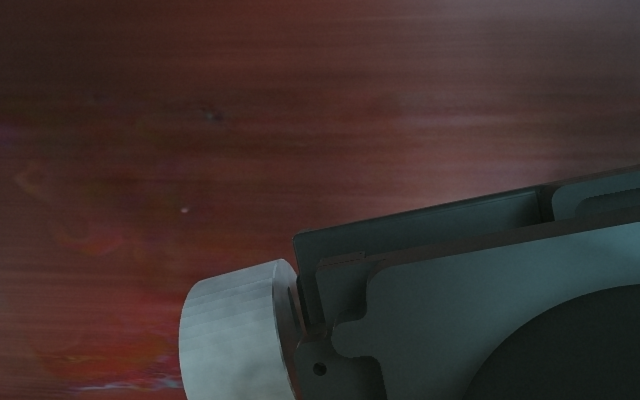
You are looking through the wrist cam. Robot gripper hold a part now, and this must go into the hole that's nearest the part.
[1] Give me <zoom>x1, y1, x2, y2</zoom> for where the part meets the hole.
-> <zoom>190, 170, 420, 400</zoom>
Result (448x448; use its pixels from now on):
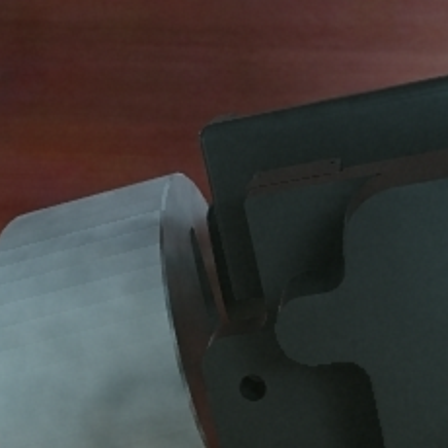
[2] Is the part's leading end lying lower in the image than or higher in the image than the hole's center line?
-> Higher
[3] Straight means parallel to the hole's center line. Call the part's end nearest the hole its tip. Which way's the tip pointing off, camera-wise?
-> Toward the camera.
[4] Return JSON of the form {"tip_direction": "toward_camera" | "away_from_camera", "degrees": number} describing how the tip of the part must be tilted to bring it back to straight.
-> {"tip_direction": "away_from_camera", "degrees": 9}
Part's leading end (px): [220, 284]
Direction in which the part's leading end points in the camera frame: [-0.98, 0.22, -0.04]
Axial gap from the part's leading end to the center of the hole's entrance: 2.8 mm
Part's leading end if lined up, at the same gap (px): [226, 313]
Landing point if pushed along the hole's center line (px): [207, 287]
